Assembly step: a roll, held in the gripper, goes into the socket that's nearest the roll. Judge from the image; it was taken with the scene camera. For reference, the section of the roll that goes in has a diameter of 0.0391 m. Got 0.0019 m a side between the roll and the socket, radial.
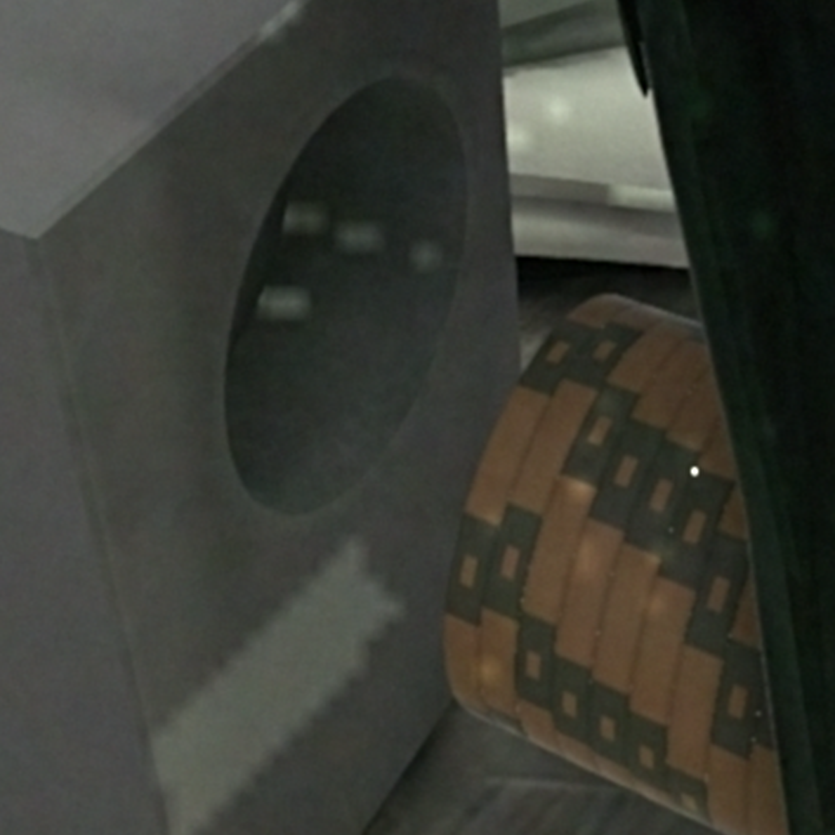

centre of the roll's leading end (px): (551, 502)
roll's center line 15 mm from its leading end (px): (706, 564)
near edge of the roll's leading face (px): (471, 480)
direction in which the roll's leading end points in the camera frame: [-0.82, -0.22, 0.52]
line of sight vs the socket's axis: 63 deg
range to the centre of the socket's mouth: 17.9 cm
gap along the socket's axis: 22.0 mm
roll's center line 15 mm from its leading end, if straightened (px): (707, 561)
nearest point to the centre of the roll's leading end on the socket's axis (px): (567, 366)
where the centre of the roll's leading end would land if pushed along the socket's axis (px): (346, 424)
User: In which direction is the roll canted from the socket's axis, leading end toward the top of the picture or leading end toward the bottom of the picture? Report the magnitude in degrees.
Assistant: up, 1 deg
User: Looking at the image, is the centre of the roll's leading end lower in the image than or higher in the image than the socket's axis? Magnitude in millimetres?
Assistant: lower, 11.7 mm
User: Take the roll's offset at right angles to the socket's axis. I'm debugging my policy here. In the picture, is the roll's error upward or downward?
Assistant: Downward
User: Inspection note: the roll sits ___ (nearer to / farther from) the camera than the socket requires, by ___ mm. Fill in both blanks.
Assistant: Farther from, 6.8 mm
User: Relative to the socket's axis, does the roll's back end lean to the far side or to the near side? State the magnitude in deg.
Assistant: 0 deg
